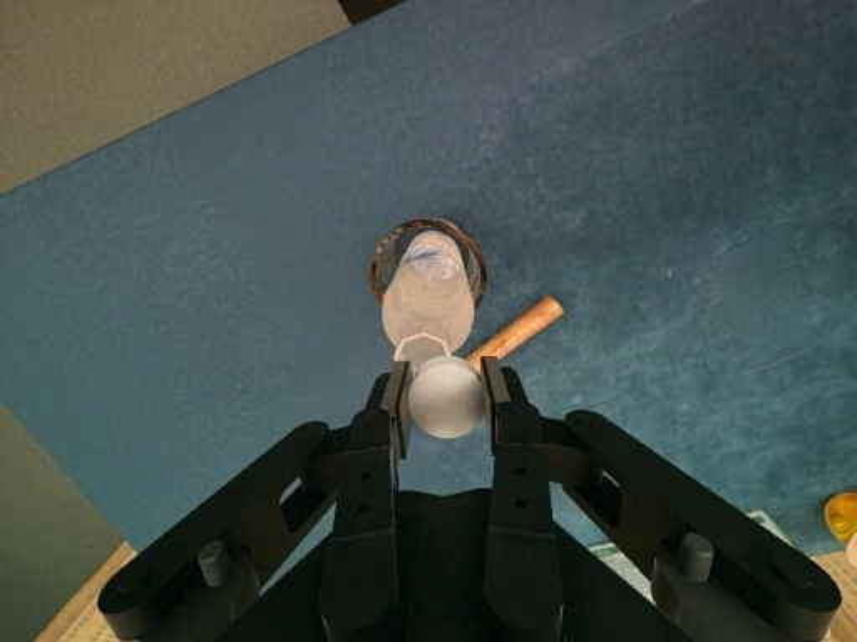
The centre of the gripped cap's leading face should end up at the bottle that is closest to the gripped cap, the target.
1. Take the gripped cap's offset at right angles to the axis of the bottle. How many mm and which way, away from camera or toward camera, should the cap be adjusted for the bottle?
11.3 mm toward the camera.
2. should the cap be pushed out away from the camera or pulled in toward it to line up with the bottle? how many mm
pulled in toward the camera, 11.3 mm
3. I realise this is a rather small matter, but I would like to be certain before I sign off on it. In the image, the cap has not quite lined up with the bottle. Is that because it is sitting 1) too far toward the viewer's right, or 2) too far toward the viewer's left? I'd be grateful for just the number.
1
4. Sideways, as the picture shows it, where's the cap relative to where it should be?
Too far right
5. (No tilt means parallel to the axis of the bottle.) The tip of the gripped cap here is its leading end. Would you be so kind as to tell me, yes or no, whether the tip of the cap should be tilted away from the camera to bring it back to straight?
No
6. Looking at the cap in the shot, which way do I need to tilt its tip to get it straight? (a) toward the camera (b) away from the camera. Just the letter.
a
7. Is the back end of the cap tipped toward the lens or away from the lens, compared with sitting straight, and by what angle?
Toward the lens, 15°
